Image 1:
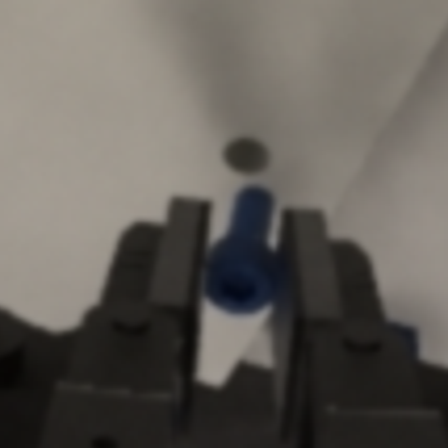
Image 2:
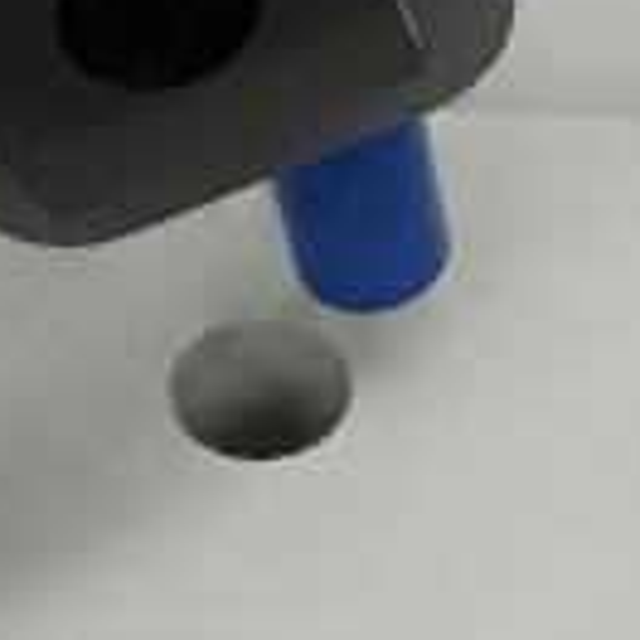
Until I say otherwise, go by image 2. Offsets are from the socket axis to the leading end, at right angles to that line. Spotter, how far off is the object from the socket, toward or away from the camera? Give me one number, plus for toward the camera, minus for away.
-3.8 mm
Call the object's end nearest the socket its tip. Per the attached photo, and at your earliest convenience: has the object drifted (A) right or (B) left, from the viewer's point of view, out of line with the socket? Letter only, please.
A
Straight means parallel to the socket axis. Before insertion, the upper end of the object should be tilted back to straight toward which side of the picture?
Right
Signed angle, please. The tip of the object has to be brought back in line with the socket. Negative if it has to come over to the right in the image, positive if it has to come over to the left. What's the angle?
10°
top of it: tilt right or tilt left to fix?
right
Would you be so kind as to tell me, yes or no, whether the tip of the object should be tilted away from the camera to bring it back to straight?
No
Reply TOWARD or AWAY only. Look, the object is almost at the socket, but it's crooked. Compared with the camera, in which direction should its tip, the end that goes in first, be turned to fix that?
TOWARD
